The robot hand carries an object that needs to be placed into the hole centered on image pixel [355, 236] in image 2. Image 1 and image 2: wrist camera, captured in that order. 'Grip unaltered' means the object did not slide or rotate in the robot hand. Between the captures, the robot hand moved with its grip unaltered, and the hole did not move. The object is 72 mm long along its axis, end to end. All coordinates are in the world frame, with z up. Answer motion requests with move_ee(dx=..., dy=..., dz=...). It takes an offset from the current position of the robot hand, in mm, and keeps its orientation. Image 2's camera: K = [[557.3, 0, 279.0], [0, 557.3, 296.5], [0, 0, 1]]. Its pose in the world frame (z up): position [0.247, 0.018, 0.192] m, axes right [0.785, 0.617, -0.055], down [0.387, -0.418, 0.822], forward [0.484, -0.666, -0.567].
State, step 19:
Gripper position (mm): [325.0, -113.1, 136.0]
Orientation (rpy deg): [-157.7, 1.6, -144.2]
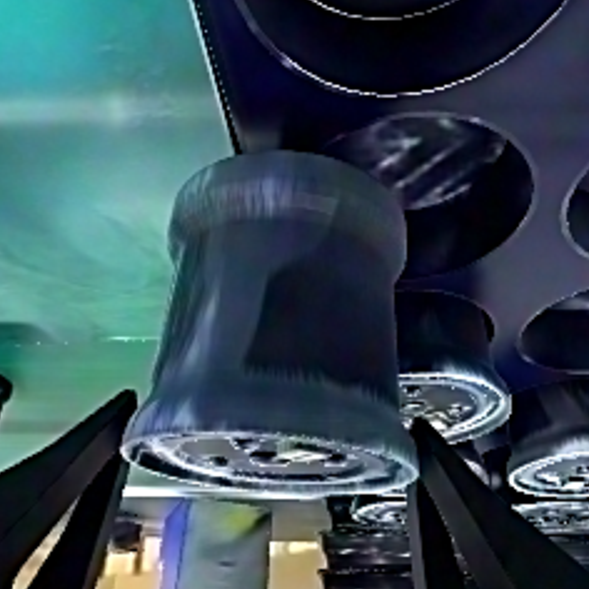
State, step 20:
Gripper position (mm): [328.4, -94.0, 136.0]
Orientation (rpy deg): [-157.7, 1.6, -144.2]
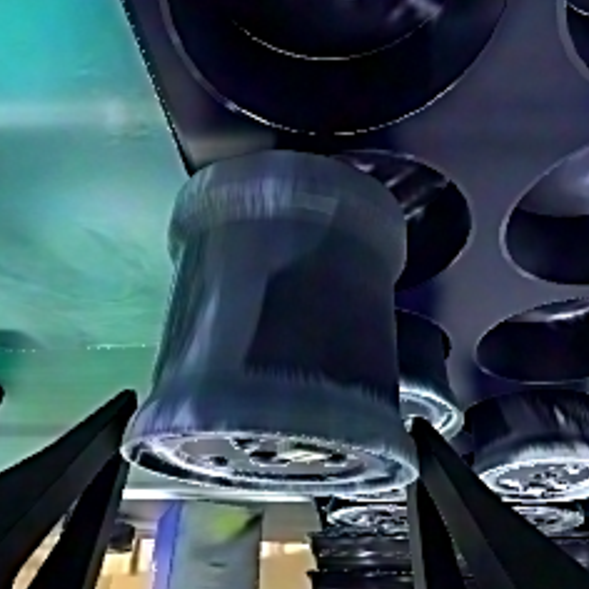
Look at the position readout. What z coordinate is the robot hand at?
136.0

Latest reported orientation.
[-157.7, 1.6, -144.2]
